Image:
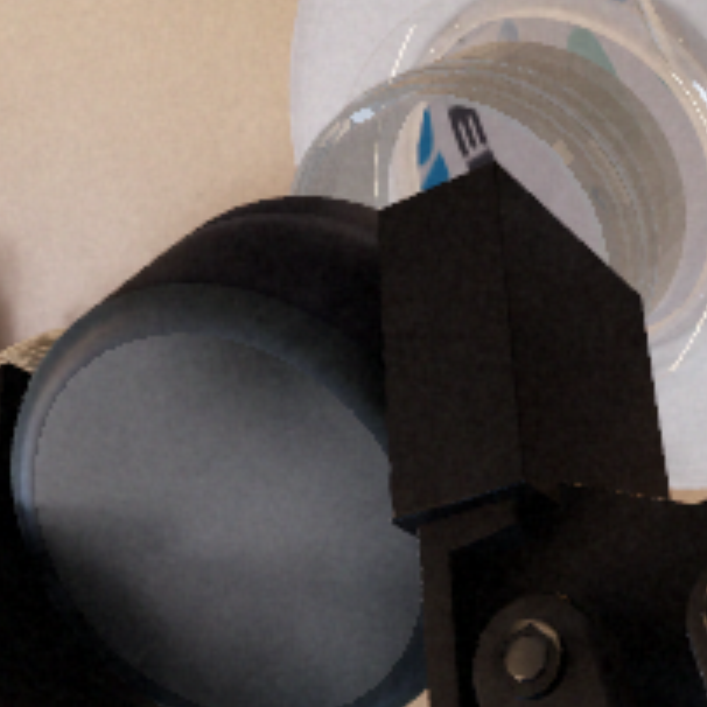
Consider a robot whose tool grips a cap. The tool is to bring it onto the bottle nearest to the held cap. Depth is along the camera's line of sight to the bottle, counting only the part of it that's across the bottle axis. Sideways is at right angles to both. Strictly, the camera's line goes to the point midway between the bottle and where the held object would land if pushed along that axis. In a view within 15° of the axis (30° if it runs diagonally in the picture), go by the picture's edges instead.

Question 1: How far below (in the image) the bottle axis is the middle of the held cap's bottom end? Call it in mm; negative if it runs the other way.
3.1

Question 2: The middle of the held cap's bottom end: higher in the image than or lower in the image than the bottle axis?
lower

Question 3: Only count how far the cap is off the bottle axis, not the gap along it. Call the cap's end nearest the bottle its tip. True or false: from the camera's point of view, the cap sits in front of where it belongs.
False

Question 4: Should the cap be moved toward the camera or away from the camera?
toward the camera

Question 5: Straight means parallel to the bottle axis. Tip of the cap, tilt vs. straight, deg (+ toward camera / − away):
-3°

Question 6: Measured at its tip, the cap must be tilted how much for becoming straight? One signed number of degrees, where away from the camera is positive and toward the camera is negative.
-3°
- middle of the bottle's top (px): (441, 265)
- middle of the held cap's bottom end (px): (332, 409)
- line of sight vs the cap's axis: 34°
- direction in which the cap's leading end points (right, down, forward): [0.40, -0.33, 0.86]
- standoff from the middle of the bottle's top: 5.1 mm
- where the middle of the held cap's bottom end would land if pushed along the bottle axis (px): (366, 382)
